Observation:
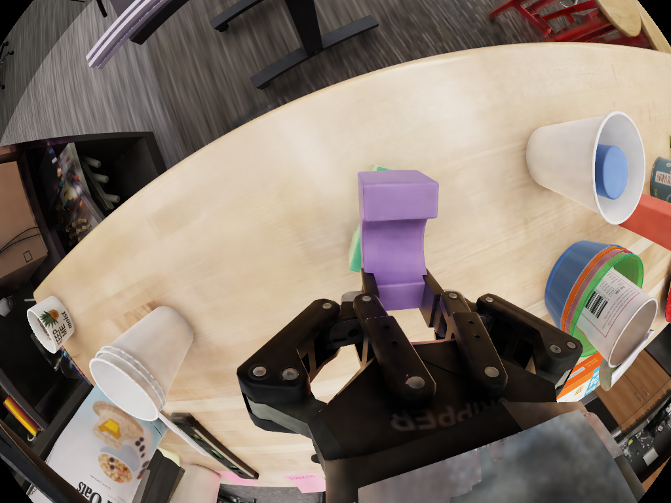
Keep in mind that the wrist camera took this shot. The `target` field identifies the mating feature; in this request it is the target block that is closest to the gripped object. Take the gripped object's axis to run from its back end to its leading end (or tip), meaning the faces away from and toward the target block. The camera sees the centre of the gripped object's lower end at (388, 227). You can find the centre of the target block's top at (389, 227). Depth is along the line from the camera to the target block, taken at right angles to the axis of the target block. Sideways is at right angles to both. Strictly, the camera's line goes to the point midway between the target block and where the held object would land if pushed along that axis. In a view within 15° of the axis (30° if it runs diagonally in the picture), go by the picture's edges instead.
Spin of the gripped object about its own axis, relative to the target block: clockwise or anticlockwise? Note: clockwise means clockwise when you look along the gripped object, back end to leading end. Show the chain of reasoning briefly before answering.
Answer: Across its leading end, its midline runs from (359, 229) to (416, 226)
Matched to the target block, that would run from (360, 220) to (414, 234)
So it's rolled about 17° anticlockwise
Final answer: anticlockwise
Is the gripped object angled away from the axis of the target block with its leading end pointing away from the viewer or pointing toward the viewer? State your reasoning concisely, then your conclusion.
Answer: Leading end at (388, 227)
30 mm back along its center line: (397, 247)
If it were straight, that would be at (397, 242)
The difference has a component of 4.3 px away from the viewer
At about 1.68 px/mm, that's 4.3 / 1.68 = 2.6 mm
Its back end leans asin(2.6 / 30) = 5° that way, so its leading end points toward the viewer
Final answer: toward
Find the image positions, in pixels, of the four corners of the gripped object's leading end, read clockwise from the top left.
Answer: (357, 171), (417, 169), (413, 275), (361, 278)
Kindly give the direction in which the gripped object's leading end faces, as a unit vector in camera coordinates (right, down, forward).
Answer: [0.01, -0.44, 0.90]
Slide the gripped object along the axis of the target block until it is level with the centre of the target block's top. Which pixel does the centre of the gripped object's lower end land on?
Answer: (387, 225)
